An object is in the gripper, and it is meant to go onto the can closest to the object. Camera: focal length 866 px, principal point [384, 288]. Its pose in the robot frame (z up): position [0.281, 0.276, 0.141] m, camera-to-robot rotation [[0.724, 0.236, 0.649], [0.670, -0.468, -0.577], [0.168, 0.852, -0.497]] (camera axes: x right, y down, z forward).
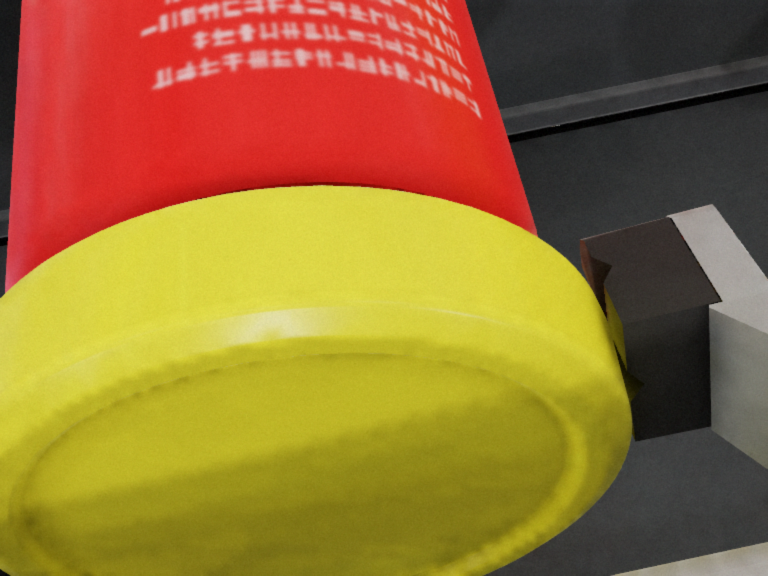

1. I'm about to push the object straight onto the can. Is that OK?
No. Swing the object's tail end 2° right and 9° away from the camera, pivoting on its leading end. Move the object 4.4 mm away from the camera. Then push it straight on.

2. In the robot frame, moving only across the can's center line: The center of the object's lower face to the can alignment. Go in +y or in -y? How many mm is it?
-y, 3.4 mm

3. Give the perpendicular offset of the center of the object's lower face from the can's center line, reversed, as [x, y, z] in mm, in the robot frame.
[2.8, -3.4, 0.0]

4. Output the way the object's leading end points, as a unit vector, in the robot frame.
[0.12, -0.09, -0.99]

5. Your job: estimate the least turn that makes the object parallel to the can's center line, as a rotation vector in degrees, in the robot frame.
[5, 7, 0]

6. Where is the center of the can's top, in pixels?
[288, 330]

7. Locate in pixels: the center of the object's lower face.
[300, 408]

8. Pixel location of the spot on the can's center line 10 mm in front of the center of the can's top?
[298, 402]

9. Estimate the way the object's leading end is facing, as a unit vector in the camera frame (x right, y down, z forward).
[-0.14, -0.77, 0.62]

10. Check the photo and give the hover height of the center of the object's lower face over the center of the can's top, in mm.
12.7 mm

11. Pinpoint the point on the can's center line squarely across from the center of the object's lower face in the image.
[300, 422]

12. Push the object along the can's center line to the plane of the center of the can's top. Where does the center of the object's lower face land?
[287, 314]
